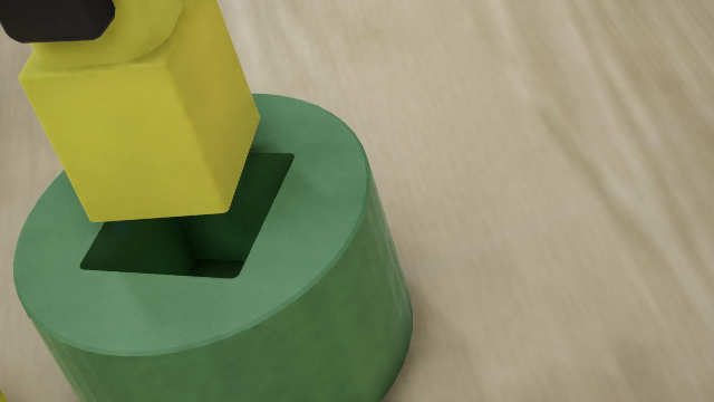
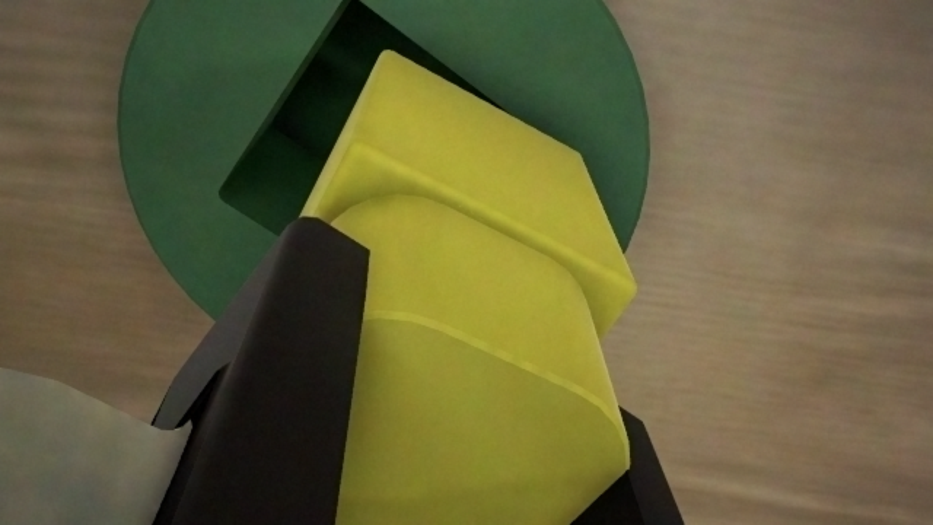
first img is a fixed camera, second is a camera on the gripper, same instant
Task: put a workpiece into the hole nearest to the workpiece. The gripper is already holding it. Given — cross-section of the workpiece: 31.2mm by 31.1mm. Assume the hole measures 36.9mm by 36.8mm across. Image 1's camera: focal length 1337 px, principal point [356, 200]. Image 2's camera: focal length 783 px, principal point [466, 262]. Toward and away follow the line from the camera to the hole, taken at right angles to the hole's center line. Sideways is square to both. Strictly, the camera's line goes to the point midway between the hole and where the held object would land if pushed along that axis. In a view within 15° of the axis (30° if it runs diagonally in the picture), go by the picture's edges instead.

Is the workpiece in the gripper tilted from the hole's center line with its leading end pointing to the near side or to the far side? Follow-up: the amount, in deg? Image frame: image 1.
Near side, 2°

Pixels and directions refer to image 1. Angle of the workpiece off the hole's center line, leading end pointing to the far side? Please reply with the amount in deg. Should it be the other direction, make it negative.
-2

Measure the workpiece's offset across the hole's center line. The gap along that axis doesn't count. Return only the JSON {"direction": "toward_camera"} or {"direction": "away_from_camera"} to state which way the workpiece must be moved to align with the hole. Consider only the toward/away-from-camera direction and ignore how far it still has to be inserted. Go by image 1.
{"direction": "toward_camera"}

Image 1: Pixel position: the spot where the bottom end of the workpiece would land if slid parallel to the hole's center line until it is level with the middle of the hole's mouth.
[185, 187]

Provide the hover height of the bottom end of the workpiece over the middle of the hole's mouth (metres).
0.006 m

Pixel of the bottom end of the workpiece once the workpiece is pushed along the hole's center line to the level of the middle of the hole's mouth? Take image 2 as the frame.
[435, 181]

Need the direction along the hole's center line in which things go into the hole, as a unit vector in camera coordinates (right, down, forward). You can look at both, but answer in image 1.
[0.23, 0.72, 0.65]

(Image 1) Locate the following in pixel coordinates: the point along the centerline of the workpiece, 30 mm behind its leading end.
[128, 54]

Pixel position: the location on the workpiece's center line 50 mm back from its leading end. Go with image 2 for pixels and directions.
[422, 421]

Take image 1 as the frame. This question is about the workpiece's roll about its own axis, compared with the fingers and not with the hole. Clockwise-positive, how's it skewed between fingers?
-8°

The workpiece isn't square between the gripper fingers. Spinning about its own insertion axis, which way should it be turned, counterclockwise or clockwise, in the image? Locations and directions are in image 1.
clockwise

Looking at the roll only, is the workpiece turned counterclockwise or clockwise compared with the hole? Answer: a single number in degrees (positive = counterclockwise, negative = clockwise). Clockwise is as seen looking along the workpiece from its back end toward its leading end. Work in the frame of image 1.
8

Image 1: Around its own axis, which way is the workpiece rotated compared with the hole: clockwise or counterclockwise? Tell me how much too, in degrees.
Counterclockwise, 8°

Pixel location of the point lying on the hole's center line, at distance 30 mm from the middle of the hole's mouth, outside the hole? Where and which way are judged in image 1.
[140, 100]

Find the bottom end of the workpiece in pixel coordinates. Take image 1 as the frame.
[177, 168]

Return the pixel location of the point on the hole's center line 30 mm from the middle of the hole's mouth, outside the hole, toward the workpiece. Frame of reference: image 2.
[357, 268]

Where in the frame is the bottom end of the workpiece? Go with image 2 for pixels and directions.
[433, 196]

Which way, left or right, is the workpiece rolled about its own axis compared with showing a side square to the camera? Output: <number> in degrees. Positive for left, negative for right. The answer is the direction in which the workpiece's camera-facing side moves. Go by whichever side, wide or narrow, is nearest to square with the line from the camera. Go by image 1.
30

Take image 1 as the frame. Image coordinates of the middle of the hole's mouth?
[188, 210]

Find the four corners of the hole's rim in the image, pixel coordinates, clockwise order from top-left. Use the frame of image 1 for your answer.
[146, 150], [296, 153], [237, 279], [77, 269]

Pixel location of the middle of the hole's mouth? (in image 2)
[384, 174]
